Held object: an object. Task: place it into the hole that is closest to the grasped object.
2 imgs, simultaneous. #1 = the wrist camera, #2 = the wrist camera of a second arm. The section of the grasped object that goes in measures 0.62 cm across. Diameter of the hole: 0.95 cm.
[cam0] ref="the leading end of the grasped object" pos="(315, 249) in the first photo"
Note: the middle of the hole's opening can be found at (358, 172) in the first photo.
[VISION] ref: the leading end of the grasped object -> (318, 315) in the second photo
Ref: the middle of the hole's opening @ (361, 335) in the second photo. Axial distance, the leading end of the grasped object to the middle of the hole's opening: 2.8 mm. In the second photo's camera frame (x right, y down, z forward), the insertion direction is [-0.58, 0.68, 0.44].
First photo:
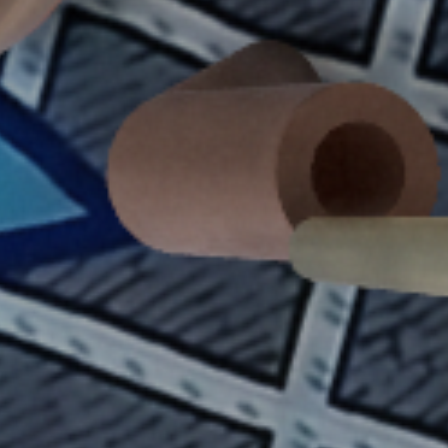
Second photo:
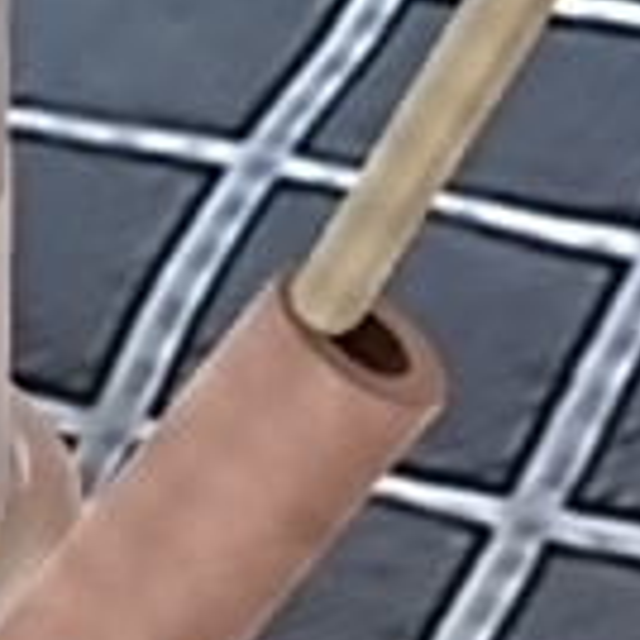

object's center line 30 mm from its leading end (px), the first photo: (415, 254)
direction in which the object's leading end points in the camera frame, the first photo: [-0.29, 0.18, 0.94]
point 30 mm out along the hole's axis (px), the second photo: (578, 66)
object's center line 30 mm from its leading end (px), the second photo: (500, 16)
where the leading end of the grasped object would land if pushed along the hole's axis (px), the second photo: (298, 340)
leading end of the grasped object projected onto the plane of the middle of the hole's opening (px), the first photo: (303, 248)
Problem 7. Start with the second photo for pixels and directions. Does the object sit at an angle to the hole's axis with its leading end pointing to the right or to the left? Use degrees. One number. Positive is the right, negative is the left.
7
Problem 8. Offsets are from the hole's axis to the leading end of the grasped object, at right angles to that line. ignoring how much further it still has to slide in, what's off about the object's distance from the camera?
it's too close
